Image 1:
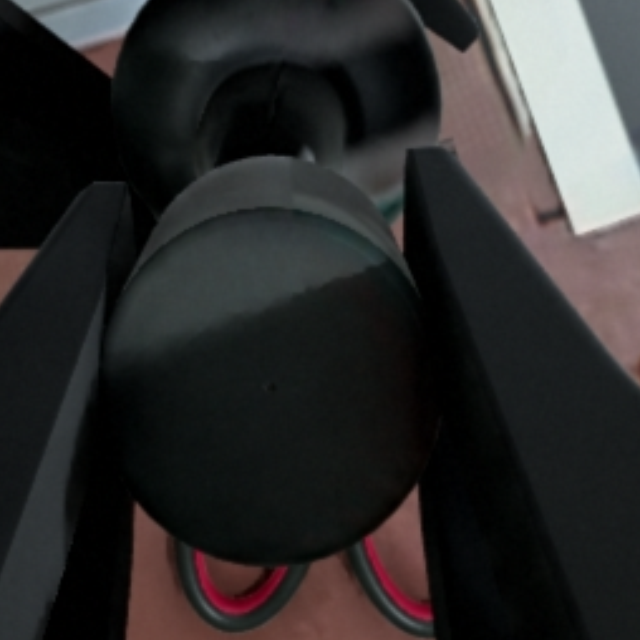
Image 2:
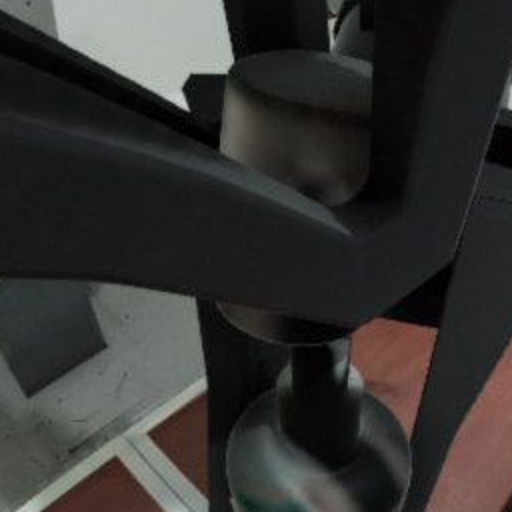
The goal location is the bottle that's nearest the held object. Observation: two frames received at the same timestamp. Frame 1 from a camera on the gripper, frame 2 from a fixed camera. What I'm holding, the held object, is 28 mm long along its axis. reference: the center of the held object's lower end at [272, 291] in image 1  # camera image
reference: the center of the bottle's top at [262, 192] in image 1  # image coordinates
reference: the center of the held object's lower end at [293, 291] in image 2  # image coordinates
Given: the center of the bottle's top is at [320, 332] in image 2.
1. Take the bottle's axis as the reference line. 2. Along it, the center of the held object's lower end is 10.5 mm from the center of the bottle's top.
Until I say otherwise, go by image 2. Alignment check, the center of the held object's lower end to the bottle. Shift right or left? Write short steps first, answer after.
Leading end at [293, 291], bottle at [320, 332]
Gap along the axis ≈ 10.5 mm
Pushed straight on, it lands at [295, 348]
Its miss has a component of 25.6 px left
Scale that way ≈ 7.03 px/mm
Offset = 25.6 / 7.03 = 3.6 mm
Final answer: right
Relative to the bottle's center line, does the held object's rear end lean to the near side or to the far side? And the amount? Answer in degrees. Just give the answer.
1 degree to the far side
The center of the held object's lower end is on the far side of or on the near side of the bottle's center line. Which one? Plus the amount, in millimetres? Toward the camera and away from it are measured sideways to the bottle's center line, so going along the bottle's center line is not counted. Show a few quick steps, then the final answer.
Image 2: leading end at [293, 291], bottle at [320, 332]
Image 1: leading end at [272, 291], bottle at [262, 192]
Let g be the gap along the axis, d the offset away from image 2's camera, and s the offset to the right in image 2
s ≈ -3.6 mm
In image 2 it looks 5.2 mm out along the axis: 0.72 g + 0.7 d + 0.02 s = 5.2
In image 1 it looks 2.2 mm across the axis (right is positive): -0.97 d + 0.25 s = 2.2
Solving: g = 10.4 mm, d = -3.2 mm
Final answer: 3.2 mm to the near side
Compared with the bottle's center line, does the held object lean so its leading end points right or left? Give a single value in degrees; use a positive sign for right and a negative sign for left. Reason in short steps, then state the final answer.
Leading end at [293, 291]
20 mm back along its center line: [317, 148]
If it were straight, that would be at [289, 148]
The difference has a component of 28.4 px right
At about 9.45 px/mm, that's 28.4 / 9.45 = 3.0 mm
Its rear end leans asin(3.0 / 20) = 9° that way, so its leading end points left
Final answer: -9
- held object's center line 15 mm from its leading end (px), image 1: [271, 336]
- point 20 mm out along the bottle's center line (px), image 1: [247, 273]
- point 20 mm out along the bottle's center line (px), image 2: [321, 214]
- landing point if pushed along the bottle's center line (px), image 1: [278, 247]
